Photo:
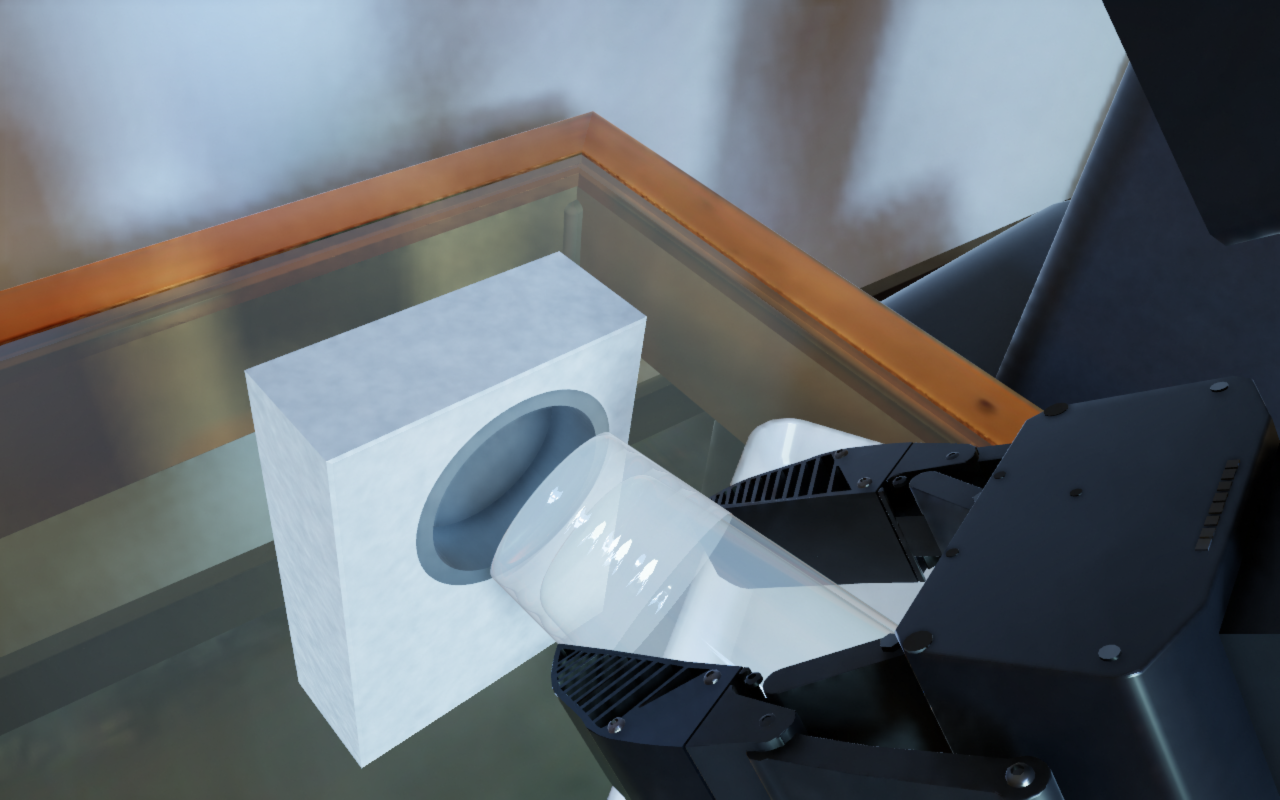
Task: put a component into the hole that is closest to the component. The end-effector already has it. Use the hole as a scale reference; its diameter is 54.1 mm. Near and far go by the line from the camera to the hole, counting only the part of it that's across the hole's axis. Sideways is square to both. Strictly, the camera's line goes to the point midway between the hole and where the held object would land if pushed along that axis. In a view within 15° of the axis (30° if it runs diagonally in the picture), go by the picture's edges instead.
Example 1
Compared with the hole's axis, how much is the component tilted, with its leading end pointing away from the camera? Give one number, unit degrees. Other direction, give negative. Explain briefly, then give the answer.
If it were straight, the component would be seen about 60° from end-on
It's seen about 76° from end-on
Its tail end leans 76 - 60 = 16° farther from the camera, so its leading end points closer to the camera
So: -16

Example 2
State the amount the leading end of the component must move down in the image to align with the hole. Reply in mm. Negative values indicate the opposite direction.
3.4

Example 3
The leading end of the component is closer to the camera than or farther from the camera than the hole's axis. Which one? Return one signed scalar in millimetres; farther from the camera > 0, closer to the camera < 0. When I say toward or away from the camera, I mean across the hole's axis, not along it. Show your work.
Leading end at (551, 503), hole at (518, 490)
Gap along the axis ≈ 8.7 mm
Pushed straight in, it lands at (531, 484)
Its miss has a component of 4.8 px farther from the camera
Scale that way ≈ 1.98 px/mm
Offset = 4.8 / 1.98 = 2.4 mm
So: 2.4

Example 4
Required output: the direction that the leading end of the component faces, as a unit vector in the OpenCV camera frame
[-0.77, -0.59, 0.23]

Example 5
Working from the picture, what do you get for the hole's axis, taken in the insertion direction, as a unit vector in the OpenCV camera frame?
[-0.67, -0.54, 0.51]
